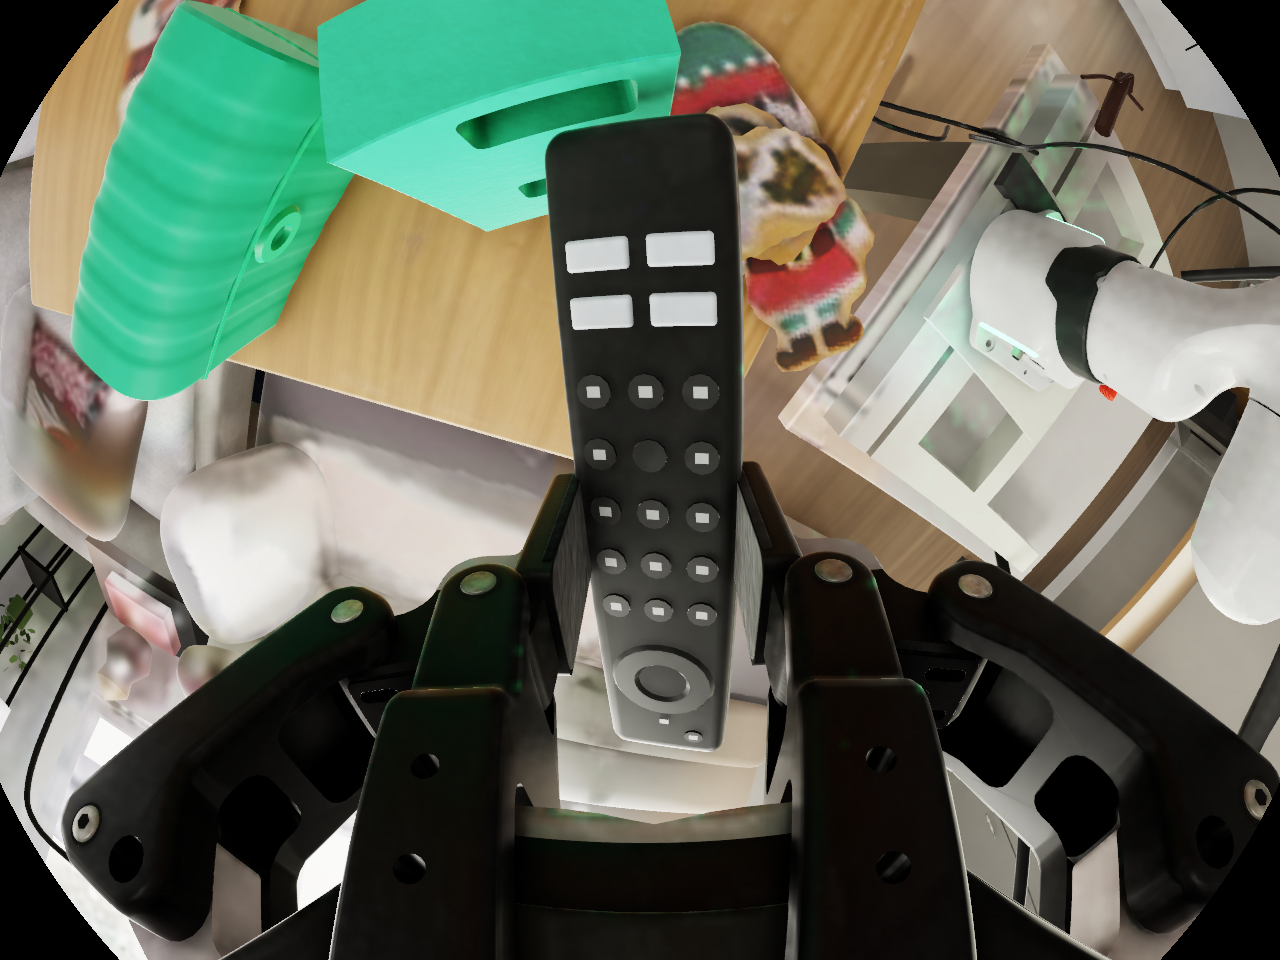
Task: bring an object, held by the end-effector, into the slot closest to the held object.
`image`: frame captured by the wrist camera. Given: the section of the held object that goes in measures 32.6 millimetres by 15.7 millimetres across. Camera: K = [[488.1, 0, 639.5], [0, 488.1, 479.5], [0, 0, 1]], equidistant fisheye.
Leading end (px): x=640, y=126
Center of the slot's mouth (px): x=549, y=114
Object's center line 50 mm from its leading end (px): x=656, y=391
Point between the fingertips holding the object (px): x=658, y=506
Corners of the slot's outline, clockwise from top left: x=450, y=126, x=637, y=76, x=637, y=111, x=478, y=151
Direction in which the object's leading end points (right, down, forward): [-0.06, -0.91, -0.42]
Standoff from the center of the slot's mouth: 8.0 mm
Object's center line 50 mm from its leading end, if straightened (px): x=696, y=391
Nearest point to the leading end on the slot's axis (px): x=557, y=150
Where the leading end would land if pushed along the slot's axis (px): x=631, y=90
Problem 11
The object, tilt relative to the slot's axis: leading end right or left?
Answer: Right
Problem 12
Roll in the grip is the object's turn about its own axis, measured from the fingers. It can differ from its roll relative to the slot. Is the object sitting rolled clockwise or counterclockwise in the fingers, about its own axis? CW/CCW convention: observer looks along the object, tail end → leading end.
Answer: Counterclockwise
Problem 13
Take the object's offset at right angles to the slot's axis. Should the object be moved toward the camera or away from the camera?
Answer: away from the camera
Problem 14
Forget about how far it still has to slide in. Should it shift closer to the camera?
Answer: No
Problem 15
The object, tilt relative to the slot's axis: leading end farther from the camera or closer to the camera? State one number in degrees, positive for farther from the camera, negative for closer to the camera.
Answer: -5
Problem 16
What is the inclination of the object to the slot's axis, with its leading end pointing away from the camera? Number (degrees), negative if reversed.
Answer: -5
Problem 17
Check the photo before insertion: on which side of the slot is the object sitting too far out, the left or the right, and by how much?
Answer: The right, 15.4 mm
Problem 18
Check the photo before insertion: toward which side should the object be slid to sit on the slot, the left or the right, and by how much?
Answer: The left, 15.4 mm
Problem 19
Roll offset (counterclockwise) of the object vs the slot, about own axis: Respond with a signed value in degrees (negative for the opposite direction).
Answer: 15
